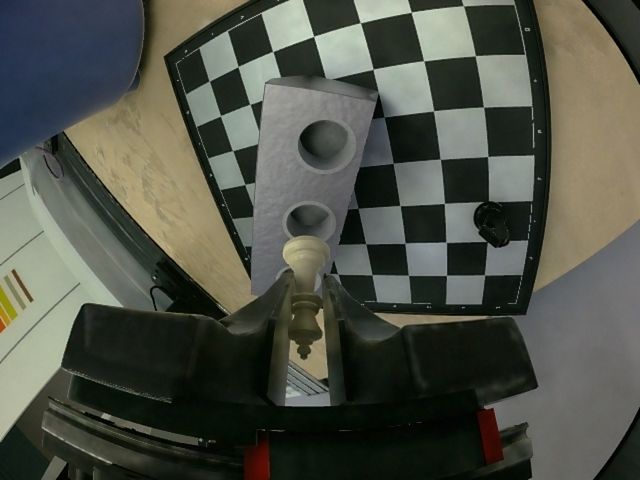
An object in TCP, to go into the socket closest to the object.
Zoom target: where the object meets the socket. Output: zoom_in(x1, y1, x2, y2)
zoom_in(260, 180, 480, 400)
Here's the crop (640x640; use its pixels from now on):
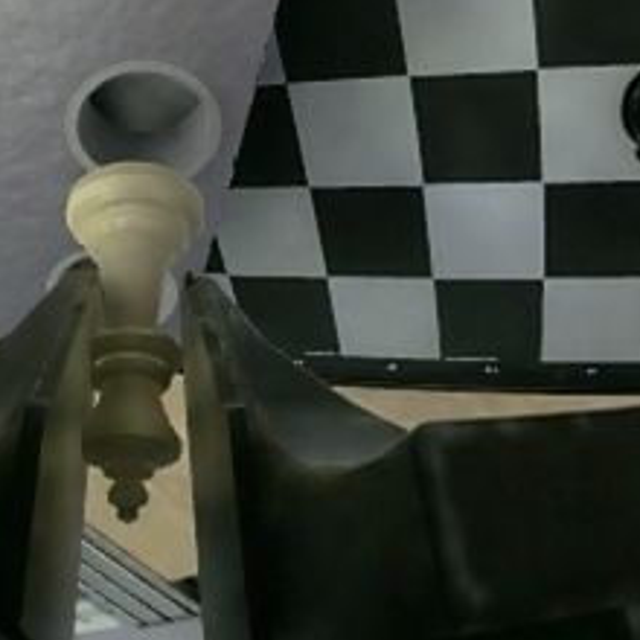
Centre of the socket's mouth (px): (143, 128)
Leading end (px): (135, 206)
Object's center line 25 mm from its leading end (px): (132, 318)
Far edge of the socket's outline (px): (141, 181)
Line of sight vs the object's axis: 51°
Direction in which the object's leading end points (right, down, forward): [-0.01, -0.75, 0.67]
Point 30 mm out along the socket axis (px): (140, 220)
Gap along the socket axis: 25.6 mm
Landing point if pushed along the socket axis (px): (138, 129)
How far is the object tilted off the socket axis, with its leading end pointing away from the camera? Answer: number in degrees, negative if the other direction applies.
-10
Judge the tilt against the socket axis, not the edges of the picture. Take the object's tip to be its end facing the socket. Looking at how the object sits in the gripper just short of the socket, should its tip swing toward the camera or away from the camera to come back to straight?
Its tip should swing 10° away from the camera.
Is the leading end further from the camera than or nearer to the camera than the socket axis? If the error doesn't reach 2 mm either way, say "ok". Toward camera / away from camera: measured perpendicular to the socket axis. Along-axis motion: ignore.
ok
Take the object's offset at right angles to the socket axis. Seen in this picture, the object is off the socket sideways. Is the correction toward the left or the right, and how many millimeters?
Toward the right, 1.0 mm
